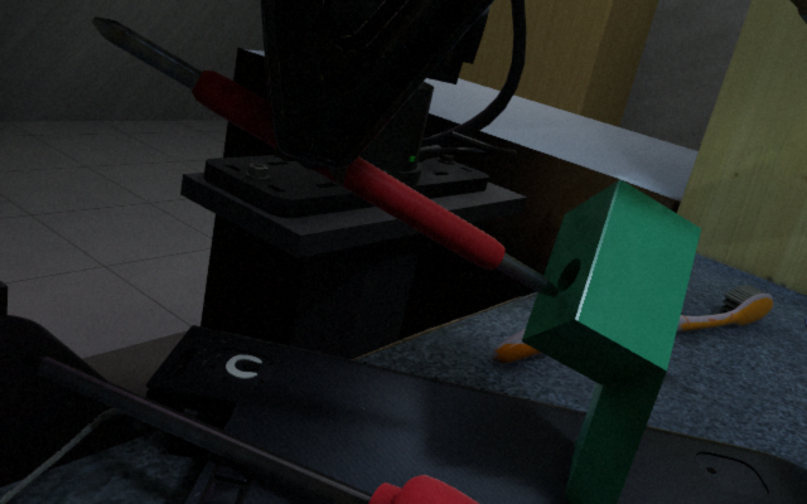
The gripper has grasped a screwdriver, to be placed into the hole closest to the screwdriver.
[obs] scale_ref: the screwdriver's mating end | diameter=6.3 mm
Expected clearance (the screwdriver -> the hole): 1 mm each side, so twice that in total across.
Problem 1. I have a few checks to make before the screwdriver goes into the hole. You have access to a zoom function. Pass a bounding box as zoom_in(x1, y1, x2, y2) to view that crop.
zoom_in(420, 220, 600, 400)
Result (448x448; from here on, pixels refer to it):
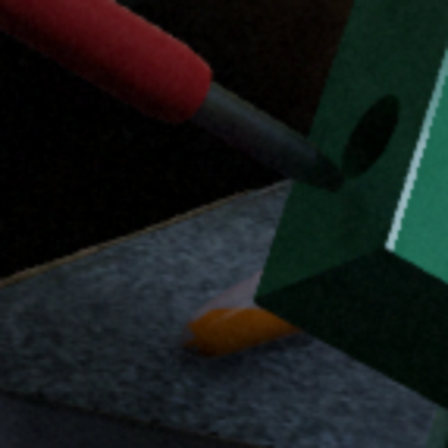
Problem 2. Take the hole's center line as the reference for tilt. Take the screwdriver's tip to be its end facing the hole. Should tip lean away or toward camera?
toward
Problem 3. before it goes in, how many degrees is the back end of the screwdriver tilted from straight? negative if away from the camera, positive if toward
+9.8°
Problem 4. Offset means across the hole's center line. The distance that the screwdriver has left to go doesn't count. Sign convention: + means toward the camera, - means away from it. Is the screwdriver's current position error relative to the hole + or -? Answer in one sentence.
The error is +.
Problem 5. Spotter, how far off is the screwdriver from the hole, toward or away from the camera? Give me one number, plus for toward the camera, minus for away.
+2 mm
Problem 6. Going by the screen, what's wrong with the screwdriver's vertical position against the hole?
It's low
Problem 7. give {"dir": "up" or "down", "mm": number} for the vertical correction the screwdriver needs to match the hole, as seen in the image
{"dir": "up", "mm": 5}
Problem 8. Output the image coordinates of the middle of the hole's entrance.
(370, 136)
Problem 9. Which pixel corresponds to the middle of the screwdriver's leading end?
(337, 182)
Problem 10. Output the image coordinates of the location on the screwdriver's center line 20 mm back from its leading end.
(157, 74)
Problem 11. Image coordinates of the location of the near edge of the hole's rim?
(386, 145)
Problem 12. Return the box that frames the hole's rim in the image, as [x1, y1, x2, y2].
[341, 94, 399, 179]
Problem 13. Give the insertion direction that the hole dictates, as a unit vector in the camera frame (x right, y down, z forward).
[0.86, 0.47, 0.18]
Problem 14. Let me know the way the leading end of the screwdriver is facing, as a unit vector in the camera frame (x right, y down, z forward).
[0.82, 0.46, 0.35]
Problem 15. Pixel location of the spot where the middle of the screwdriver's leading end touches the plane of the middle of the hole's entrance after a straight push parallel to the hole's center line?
(348, 188)
